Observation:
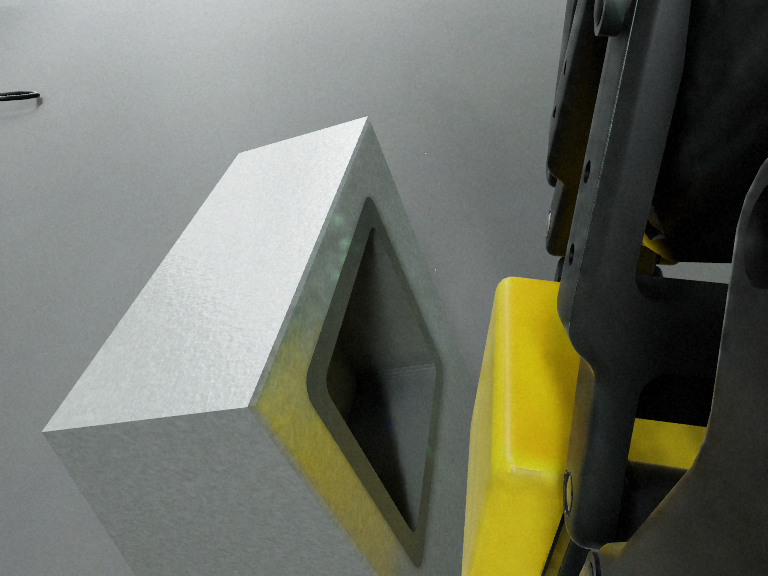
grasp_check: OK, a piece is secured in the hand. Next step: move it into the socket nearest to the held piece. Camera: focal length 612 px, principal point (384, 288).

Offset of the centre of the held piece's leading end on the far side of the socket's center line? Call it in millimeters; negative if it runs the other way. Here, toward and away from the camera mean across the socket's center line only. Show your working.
Leading end at (478, 439), socket at (393, 374)
Gap along the axis ≈ 19.6 mm
Pushed straight in, it lands at (389, 447)
Its miss has a component of 12.2 px to the near side
Scale that way ≈ 1.58 px/mm
Offset = 12.2 / 1.58 = 7.7 mm
Answer: -7.7
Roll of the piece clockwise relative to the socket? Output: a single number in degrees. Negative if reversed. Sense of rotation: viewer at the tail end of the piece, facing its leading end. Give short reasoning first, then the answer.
Across its leading end, its midline runs from (472, 553) to (482, 355)
Matched to the socket, that would run from (472, 555) to (482, 353)
So it's rolled about 2° clockwise
Answer: 2
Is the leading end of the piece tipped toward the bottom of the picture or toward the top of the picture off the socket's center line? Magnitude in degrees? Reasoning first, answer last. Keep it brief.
Leading end at (478, 439)
10 mm back along its center line: (528, 446)
If it were straight, that would be at (527, 435)
The difference has a component of 12.7 px toward the bottom of the picture
At about 5.17 px/mm, that's 12.7 / 5.17 = 2.5 mm
Its tail end leans asin(2.5 / 10) = 14° that way, so its leading end points toward the top of the picture
Answer: Up, 14 degrees
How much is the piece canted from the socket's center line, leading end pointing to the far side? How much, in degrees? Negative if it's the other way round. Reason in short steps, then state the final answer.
If it were straight, the piece would be seen about 77° from end-on
It's seen about 94° from end-on
Its tail end leans 94 - 77 = 17° to the far side, so its leading end points to the near side
Answer: -17
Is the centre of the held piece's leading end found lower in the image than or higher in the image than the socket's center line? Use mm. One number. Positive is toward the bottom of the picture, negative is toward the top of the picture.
15.6
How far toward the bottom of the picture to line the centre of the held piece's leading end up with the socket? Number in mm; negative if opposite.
-15.6
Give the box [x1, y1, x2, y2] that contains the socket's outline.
[322, 221, 436, 538]
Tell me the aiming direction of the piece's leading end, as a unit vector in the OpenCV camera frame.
[-0.99, -0.12, 0.10]
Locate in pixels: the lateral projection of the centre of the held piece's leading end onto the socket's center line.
(476, 364)
